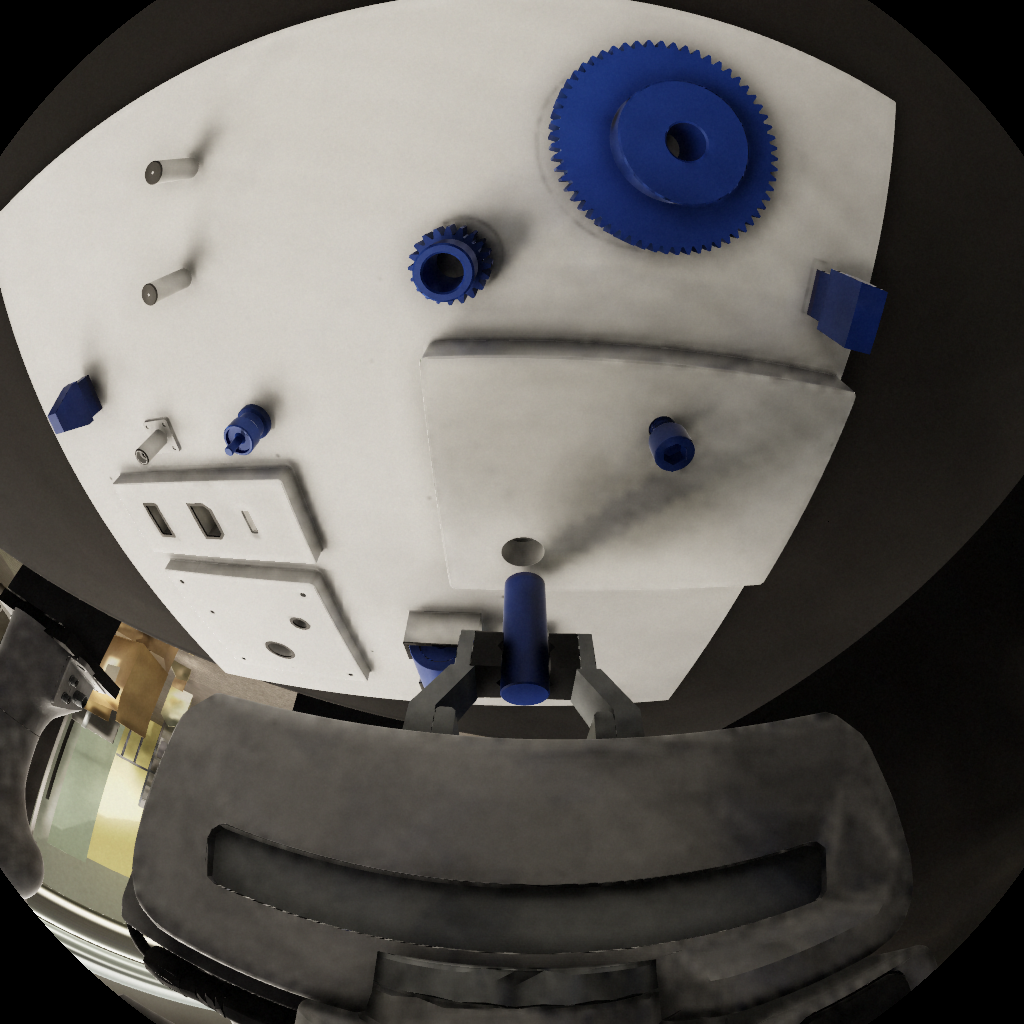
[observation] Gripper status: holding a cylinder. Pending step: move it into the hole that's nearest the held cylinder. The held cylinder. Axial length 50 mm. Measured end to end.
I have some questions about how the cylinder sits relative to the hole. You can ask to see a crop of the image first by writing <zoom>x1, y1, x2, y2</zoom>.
<zoom>410, 480, 700, 770</zoom>
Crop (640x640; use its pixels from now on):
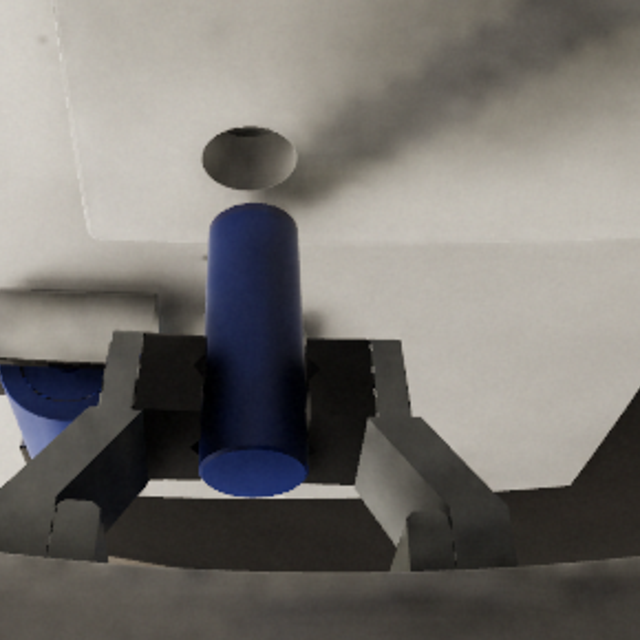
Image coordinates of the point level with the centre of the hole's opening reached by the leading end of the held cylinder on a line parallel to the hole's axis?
[253, 197]
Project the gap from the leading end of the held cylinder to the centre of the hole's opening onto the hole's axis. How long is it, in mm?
8 mm
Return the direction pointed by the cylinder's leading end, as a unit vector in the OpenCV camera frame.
[0.02, -0.60, 0.80]
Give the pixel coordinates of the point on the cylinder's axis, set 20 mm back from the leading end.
[253, 318]
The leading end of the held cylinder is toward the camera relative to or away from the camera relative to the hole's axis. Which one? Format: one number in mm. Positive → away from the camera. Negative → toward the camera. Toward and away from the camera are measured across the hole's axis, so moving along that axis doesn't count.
10
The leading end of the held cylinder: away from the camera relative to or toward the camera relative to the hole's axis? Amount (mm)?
10 mm away
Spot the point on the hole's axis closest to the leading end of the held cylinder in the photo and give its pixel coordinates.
[249, 195]
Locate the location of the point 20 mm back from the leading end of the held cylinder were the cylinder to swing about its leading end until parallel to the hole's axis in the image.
[253, 324]
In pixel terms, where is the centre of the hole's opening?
[249, 160]
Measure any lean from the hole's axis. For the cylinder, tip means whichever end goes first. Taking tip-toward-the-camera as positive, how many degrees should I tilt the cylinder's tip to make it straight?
5 degrees
